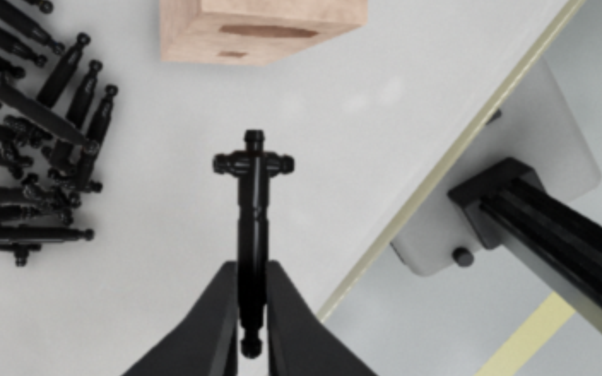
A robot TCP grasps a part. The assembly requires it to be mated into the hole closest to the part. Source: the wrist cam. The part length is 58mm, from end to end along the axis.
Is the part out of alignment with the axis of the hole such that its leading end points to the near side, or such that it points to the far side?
Far side
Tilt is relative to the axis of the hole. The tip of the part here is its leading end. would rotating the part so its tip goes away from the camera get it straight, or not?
no
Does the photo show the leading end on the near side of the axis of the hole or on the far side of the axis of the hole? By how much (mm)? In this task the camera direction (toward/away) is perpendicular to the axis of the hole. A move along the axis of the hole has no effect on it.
Near side, 0.6 mm
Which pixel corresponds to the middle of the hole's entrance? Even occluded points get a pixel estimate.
(269, 31)
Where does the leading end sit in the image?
(254, 130)
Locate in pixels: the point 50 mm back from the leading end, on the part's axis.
(251, 324)
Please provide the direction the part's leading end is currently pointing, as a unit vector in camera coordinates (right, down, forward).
[0.01, -1.00, 0.01]
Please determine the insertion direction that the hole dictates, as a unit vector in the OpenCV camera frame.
[0.00, -1.00, -0.05]
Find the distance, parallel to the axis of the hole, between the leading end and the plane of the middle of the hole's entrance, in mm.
25.2 mm
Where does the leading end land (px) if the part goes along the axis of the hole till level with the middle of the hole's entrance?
(254, 31)
